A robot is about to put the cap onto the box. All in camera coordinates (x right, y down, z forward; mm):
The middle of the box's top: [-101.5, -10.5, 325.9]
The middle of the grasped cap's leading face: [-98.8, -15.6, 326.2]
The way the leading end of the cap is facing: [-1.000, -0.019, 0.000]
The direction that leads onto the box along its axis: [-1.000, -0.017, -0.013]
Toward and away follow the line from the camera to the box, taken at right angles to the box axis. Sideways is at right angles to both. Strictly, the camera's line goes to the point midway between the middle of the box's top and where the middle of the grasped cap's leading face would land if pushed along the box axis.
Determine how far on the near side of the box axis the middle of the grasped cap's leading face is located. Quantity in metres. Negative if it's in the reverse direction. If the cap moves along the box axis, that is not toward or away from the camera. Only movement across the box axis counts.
-0.0004

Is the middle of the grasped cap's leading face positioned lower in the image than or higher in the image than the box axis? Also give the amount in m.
Higher, 0.0051 m

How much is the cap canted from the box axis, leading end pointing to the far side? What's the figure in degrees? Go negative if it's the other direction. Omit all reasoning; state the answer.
1
